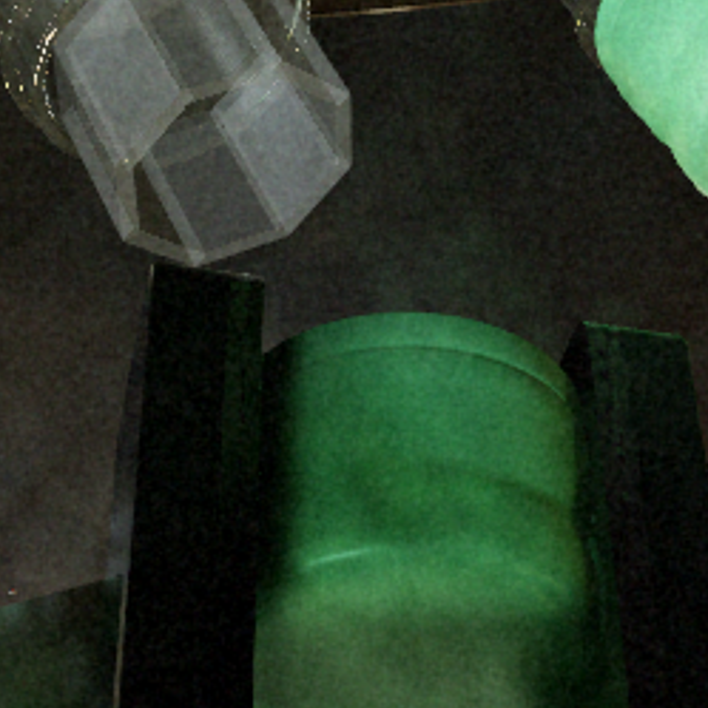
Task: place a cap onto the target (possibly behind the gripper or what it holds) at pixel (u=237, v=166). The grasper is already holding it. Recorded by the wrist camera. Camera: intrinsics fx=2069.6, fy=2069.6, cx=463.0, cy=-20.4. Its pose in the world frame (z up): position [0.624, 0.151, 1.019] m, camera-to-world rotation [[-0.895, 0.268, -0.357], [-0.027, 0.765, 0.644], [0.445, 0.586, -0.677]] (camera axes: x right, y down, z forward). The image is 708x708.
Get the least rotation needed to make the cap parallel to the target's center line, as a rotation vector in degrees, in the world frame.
[0, -24, 0]
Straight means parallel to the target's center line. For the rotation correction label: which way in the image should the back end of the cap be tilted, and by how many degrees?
Right, 23°
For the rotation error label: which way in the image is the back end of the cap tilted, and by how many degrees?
Left, 23°
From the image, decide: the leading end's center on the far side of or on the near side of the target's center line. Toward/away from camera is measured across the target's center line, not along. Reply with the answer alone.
Far side
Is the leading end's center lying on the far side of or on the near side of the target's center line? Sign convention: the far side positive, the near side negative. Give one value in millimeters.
+3.3
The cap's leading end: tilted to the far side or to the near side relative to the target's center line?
Far side
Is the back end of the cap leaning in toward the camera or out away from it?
toward
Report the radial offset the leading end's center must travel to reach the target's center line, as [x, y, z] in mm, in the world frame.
[1.9, -2.9, 0.0]
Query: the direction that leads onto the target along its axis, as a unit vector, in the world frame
[0.00, 0.00, -1.00]
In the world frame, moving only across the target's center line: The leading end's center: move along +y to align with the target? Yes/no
No
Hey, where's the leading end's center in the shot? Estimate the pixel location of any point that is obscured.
(402, 428)
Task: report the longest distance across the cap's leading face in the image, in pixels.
364 px
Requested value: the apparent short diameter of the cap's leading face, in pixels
227 px
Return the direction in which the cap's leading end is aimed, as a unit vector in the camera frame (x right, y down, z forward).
[-0.04, -0.65, 0.76]
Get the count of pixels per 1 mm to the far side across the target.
8.7
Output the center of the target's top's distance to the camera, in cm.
16.0 cm
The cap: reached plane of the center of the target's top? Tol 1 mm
No
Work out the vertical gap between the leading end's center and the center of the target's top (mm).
25.7 mm
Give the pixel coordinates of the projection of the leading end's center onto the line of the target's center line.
(377, 411)
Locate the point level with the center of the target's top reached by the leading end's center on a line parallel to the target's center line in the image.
(261, 186)
